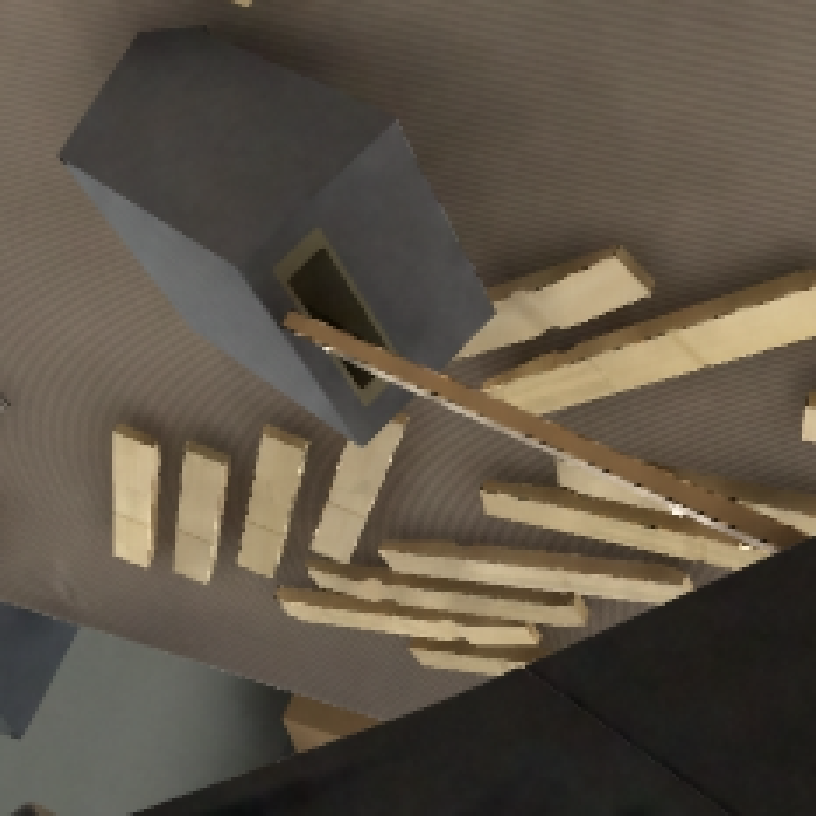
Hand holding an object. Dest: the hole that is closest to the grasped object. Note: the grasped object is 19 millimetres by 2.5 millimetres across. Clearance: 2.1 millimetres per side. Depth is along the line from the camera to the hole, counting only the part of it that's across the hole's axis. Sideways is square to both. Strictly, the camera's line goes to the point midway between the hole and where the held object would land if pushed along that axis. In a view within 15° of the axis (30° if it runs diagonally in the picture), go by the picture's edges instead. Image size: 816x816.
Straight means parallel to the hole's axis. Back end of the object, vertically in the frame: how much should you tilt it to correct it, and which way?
6°, down

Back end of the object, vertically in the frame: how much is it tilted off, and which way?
6°, up

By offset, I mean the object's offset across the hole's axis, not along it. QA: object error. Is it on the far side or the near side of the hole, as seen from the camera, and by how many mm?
Near side, 3 mm

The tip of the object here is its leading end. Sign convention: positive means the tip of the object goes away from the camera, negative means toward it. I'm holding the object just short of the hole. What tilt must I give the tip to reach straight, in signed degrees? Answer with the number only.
2

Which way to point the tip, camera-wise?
Away from the camera.

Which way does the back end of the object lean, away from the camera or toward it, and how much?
Away from the camera, 2 degrees.

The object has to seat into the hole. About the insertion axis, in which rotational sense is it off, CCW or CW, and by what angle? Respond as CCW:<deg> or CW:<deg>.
CCW:21

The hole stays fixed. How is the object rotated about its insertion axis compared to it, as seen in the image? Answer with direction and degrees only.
counterclockwise 21 degrees

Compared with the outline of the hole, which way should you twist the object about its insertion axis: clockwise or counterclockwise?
Twist it clockwise.

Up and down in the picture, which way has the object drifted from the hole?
Down

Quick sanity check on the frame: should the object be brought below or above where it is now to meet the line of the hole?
Above
